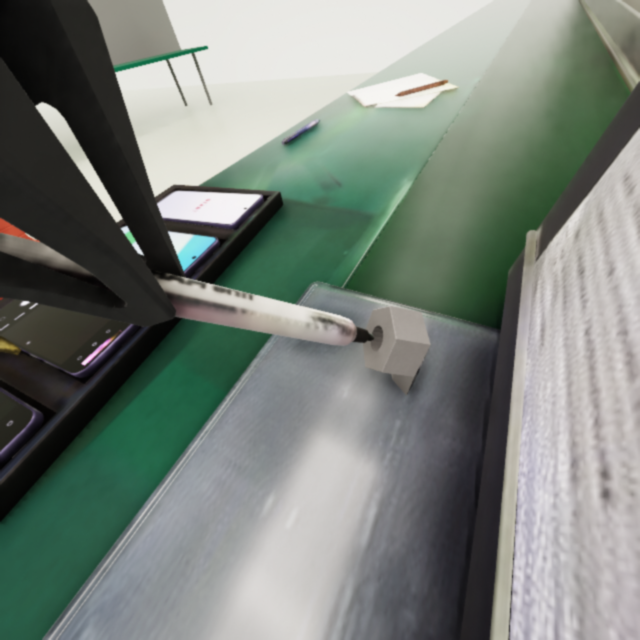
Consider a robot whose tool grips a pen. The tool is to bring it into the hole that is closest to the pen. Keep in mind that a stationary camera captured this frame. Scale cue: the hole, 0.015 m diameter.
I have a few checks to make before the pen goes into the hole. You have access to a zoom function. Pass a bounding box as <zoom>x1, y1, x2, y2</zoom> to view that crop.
<zoom>300, 280, 400, 380</zoom>
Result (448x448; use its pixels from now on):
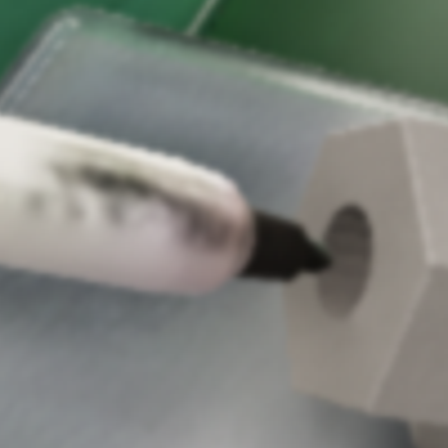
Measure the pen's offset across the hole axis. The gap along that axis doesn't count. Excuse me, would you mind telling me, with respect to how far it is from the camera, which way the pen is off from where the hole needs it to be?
Too far from the camera
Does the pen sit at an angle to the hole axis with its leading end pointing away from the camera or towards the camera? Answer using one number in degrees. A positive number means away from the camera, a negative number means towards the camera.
13.4
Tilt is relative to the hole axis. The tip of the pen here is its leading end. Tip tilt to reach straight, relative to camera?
13.4° toward the camera.
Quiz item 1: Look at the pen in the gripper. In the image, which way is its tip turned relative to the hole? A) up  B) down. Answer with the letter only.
B
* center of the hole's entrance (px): (343, 261)
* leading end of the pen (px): (328, 260)
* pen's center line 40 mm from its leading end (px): (58, 202)
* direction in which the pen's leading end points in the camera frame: [0.88, 0.20, 0.44]
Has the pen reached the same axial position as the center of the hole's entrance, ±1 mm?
yes
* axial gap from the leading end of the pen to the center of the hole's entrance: 0.6 mm
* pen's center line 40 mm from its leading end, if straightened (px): (32, 210)
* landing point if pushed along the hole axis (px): (332, 260)
